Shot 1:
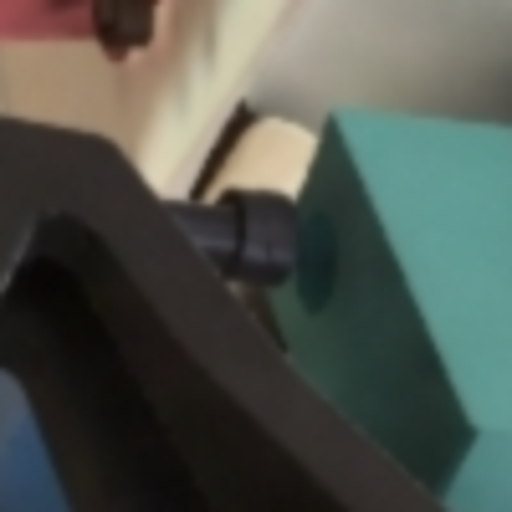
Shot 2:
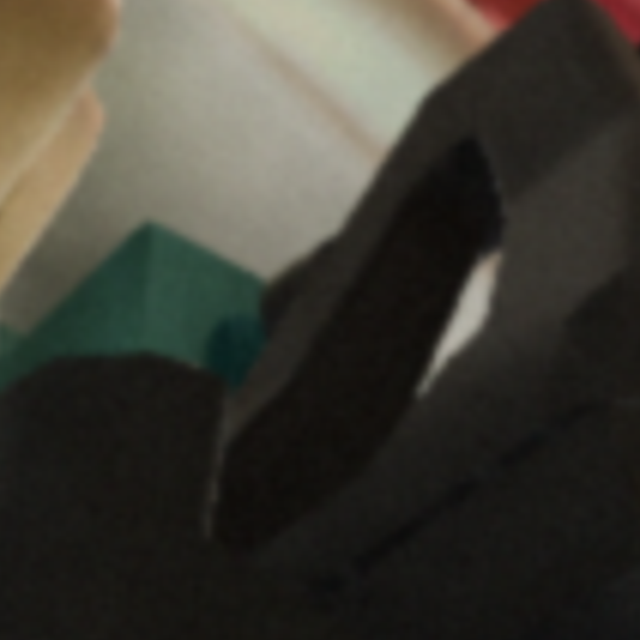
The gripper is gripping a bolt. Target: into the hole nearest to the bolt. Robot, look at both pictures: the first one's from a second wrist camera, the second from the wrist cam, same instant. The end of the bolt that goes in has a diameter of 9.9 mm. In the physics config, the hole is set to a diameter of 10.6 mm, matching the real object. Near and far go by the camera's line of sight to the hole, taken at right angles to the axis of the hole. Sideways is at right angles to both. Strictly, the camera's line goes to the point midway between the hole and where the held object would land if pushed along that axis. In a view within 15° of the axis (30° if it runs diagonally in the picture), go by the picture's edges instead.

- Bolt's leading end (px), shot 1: [279, 241]
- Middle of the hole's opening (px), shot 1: [315, 263]
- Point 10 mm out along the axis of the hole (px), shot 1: [222, 255]
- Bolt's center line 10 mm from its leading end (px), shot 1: [188, 230]
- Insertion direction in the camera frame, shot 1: [0.95, 0.09, 0.30]
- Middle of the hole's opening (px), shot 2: [267, 377]
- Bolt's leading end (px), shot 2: [310, 335]
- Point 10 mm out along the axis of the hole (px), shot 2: [353, 303]
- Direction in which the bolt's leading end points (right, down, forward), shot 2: [-0.66, 0.49, 0.57]
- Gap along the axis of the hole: 3.7 mm
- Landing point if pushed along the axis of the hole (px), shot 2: [279, 362]
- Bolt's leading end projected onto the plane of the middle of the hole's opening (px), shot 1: [313, 244]
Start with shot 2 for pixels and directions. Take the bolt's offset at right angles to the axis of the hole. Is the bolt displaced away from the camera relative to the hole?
Yes
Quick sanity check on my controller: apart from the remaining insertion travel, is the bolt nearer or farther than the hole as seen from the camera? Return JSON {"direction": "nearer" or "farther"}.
{"direction": "farther"}
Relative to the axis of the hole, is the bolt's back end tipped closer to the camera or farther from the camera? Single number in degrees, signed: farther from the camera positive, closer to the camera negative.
0
